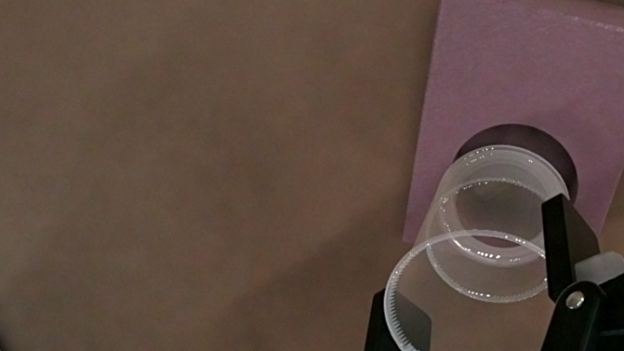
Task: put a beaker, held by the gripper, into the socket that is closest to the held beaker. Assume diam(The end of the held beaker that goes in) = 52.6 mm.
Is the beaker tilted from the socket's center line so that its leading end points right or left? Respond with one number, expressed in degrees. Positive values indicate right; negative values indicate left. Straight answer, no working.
-1
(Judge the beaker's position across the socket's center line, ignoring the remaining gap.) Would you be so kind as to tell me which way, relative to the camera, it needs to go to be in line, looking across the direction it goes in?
Toward the camera
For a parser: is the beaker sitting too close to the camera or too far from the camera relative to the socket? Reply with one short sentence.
It is too far from the camera.
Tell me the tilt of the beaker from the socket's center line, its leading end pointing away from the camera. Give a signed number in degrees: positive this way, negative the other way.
-1
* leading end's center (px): [502, 205]
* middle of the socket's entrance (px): [512, 185]
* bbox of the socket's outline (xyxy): [449, 123, 578, 241]
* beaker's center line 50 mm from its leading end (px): [489, 276]
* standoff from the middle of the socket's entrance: 15.1 mm
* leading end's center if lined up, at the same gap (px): [509, 201]
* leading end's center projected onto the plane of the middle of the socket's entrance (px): [506, 189]
